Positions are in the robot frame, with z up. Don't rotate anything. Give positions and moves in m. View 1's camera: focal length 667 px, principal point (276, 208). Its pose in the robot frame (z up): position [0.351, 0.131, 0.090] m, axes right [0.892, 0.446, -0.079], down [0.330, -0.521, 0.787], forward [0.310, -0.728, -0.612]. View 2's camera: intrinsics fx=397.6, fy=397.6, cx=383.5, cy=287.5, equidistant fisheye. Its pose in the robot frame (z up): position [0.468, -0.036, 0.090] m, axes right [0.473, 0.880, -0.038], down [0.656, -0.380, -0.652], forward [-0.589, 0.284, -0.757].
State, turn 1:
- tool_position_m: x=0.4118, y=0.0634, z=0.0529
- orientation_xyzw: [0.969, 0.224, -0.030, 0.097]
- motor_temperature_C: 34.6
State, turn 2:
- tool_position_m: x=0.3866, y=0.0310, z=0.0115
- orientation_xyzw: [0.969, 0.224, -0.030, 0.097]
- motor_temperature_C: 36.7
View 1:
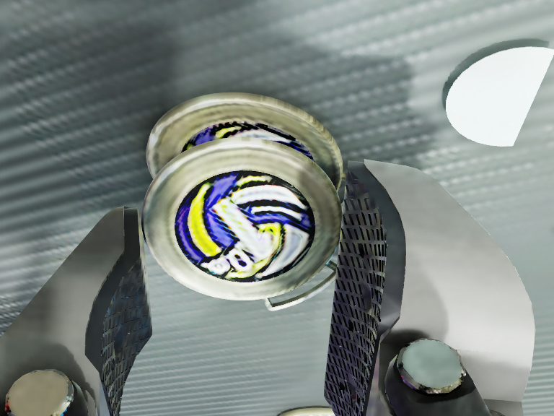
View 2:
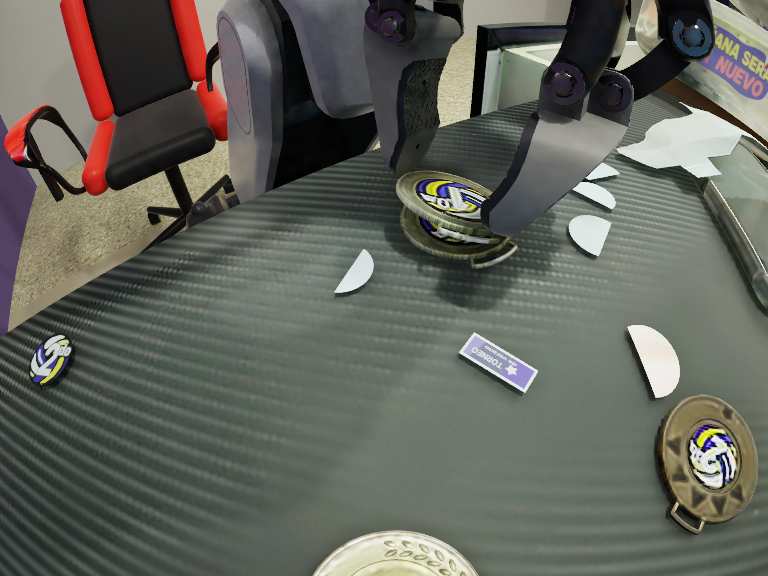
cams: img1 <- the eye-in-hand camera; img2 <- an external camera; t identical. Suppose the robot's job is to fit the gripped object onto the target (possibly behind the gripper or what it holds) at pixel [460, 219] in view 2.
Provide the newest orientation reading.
[0.969, 0.224, -0.030, 0.097]
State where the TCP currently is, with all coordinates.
x=0.3866, y=0.0310, z=0.0115
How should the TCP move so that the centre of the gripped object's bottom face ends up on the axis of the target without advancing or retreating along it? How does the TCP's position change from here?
x=-0.0023, y=0.0048, z=0.0000
